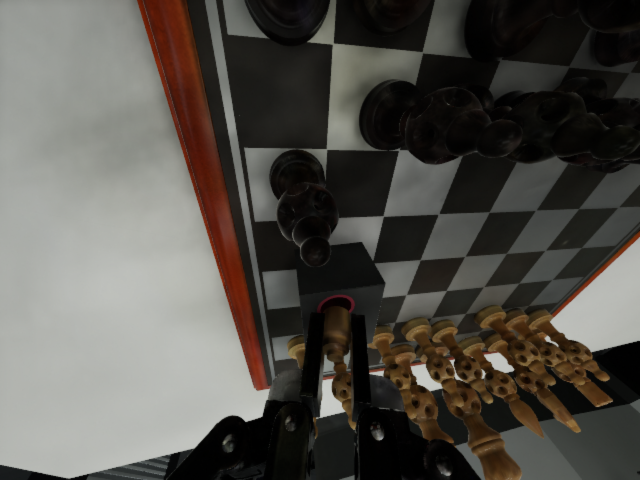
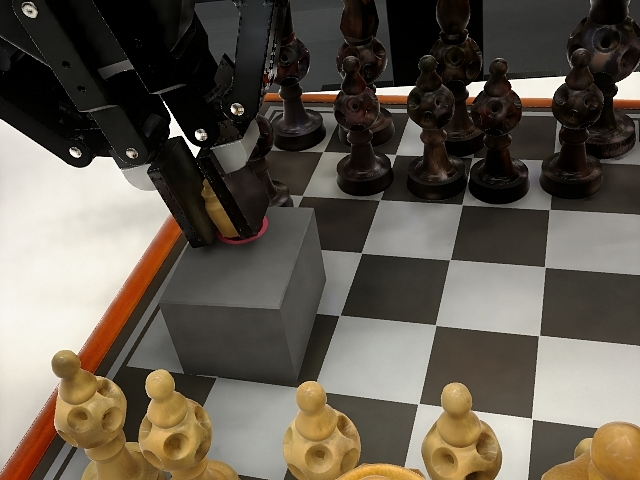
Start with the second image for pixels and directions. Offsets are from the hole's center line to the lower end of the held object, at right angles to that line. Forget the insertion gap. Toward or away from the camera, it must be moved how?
Away from the camera

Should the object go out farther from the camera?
Yes

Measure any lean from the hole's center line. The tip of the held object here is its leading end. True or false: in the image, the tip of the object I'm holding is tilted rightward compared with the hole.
True

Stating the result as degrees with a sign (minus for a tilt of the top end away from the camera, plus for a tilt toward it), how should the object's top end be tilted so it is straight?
+6°

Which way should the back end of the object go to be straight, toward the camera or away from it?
Toward the camera, by 6°.

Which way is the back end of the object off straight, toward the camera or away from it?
Away from the camera, by 6°.

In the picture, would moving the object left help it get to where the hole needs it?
No
